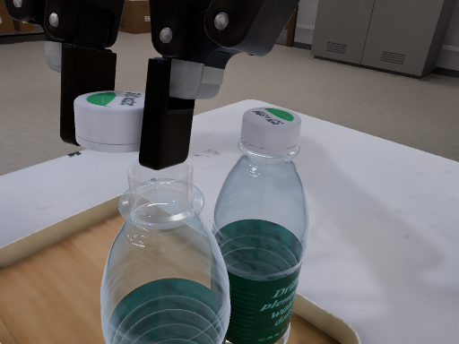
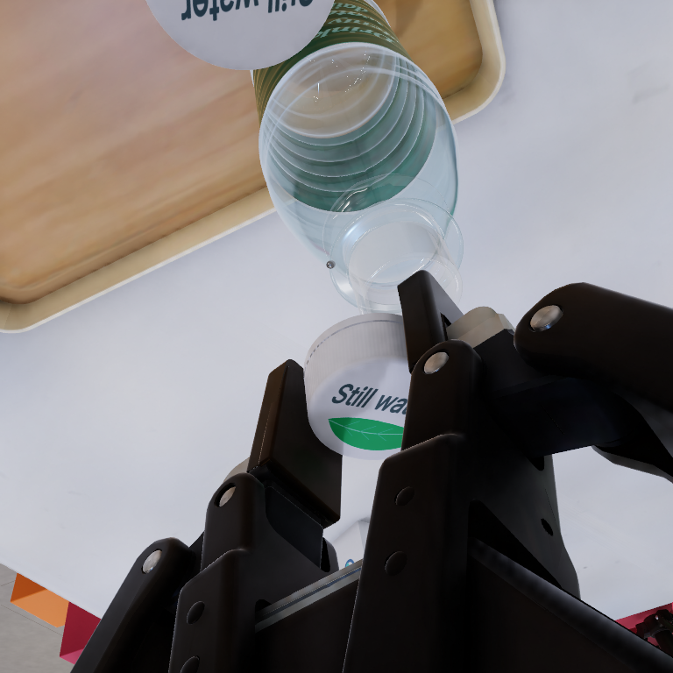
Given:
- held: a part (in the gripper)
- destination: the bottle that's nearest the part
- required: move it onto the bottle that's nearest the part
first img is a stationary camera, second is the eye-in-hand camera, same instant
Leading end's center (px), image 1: [121, 138]
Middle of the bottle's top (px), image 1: [160, 167]
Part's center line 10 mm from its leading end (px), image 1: [120, 112]
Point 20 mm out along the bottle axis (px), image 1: [158, 118]
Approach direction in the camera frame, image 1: [-0.05, 0.87, 0.49]
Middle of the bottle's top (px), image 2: [411, 298]
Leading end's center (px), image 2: [373, 367]
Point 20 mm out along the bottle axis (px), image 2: [432, 356]
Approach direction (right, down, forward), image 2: [-0.14, -0.66, 0.74]
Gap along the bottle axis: 9.6 mm
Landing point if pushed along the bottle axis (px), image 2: [365, 340]
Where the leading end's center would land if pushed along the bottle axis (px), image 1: [124, 160]

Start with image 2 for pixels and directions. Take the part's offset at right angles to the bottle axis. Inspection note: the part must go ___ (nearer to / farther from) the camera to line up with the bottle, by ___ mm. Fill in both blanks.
Nearer to, 8.6 mm

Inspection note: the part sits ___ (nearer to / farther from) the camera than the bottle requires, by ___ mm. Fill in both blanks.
Farther from, 8.6 mm

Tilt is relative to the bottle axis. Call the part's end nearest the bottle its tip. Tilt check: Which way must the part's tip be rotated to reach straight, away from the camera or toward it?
The tip must be rotated 5° toward the camera.

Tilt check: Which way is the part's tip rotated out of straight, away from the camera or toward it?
The tip is rotated 5° away from the camera.

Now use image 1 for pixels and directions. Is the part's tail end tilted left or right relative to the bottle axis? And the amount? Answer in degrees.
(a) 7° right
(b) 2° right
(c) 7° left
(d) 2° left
b
